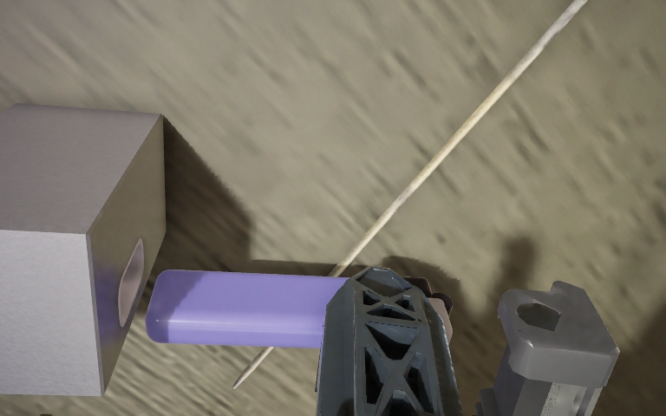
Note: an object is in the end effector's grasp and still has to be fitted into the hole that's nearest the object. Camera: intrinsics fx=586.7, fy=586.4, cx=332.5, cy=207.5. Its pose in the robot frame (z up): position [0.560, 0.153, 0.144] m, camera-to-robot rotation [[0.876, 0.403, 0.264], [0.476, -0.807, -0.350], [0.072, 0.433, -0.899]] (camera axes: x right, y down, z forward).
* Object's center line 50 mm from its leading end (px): (334, 311)
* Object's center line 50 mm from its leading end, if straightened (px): (335, 311)
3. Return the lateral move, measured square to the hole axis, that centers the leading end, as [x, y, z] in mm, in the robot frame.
[-4.7, 11.2, 7.4]
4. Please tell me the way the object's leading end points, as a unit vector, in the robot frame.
[-0.92, -0.39, 0.00]
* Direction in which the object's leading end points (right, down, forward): [-0.99, -0.06, -0.11]
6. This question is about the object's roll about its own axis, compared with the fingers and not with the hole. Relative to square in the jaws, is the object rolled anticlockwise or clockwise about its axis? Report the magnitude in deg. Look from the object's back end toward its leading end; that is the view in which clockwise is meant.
Anticlockwise, 6 deg
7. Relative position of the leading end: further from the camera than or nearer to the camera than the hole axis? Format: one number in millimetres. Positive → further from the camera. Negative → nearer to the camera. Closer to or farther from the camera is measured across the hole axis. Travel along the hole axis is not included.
13
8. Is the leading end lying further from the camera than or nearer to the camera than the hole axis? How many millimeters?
Further, 13 mm
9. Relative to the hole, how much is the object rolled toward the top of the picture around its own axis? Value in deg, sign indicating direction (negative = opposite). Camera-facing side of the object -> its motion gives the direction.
-7
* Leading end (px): (151, 304)
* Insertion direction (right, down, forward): [-0.99, -0.06, -0.11]
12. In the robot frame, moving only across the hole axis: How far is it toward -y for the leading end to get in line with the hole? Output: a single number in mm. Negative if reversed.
-11
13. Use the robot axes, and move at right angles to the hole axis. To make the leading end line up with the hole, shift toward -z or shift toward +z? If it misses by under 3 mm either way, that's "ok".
+z
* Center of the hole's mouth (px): (132, 280)
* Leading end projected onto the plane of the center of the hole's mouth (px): (140, 303)
